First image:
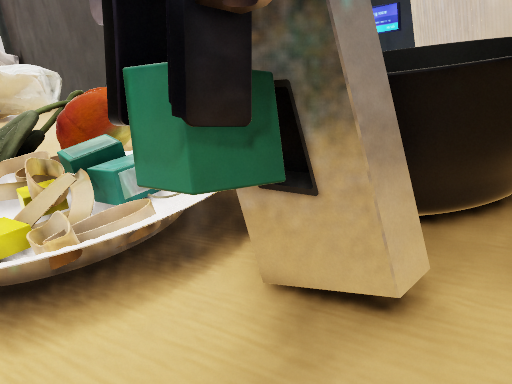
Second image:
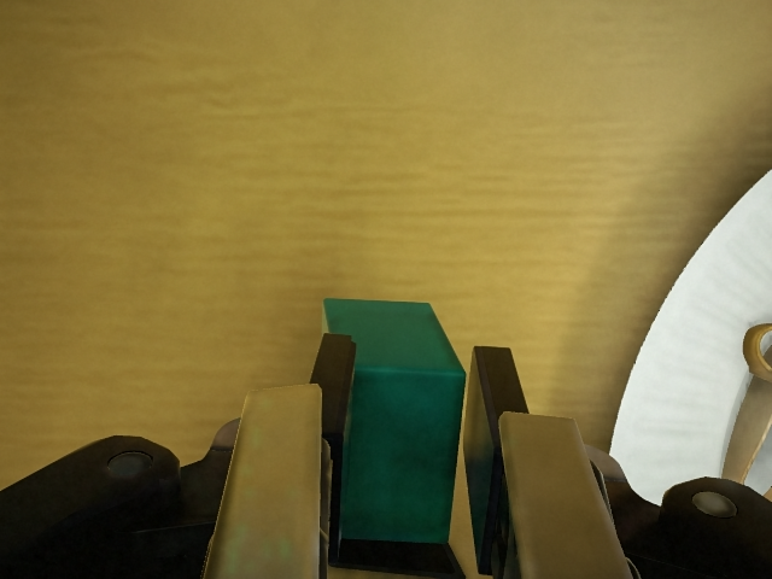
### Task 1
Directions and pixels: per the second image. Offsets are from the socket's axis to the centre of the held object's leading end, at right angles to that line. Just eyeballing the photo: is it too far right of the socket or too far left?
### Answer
It's too far left.
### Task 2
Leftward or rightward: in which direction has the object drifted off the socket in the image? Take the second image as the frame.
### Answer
Leftward
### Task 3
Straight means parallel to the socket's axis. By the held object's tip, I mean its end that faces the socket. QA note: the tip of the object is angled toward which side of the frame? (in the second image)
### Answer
Right
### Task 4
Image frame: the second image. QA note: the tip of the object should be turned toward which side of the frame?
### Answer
Left
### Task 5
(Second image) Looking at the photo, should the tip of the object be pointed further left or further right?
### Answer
It should be pointed further left.
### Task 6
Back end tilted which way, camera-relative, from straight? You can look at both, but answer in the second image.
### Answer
Toward the camera.
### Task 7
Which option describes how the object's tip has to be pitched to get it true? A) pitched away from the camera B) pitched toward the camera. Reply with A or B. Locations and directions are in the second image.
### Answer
B
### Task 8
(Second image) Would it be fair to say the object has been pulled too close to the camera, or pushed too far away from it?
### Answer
pulled
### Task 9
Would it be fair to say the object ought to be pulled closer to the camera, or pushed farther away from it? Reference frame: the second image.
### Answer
pushed
